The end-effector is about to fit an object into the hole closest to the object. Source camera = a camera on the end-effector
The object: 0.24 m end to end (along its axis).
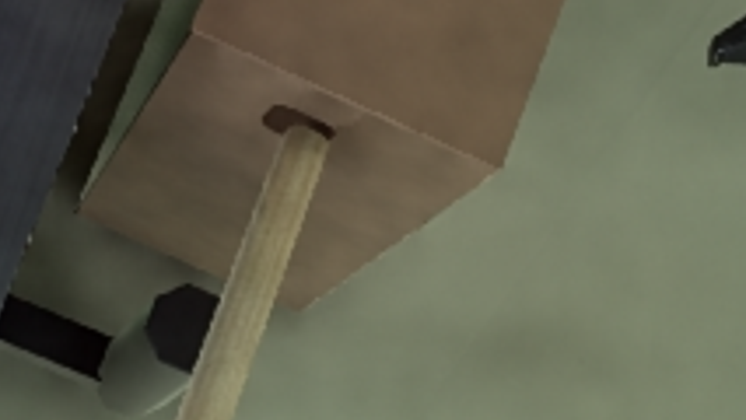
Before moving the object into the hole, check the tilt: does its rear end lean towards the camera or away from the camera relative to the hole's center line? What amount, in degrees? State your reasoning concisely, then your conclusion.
If it were straight, the object would be seen about 67° from end-on
It's seen about 43° from end-on
Its rear end leans 67 - 43 = 24° towards the camera, so its leading end points away from the camera
=> towards, 24 deg
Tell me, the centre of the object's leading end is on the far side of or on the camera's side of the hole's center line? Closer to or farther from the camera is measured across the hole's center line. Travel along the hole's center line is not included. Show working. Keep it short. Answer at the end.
Leading end at (304, 143), hole at (297, 126)
Gap along the axis ≈ 3.9 mm
Pushed straight in, it lands at (312, 123)
Its miss has a component of 8.5 px towards the camera
Scale that way ≈ 2.33 px/mm
Offset = 8.5 / 2.33 = 3.6 mm
=> camera's side
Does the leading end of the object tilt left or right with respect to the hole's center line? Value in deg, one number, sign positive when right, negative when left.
-1
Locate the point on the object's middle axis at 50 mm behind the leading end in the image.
(228, 351)
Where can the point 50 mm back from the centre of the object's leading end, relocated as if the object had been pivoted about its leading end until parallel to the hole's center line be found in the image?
(201, 403)
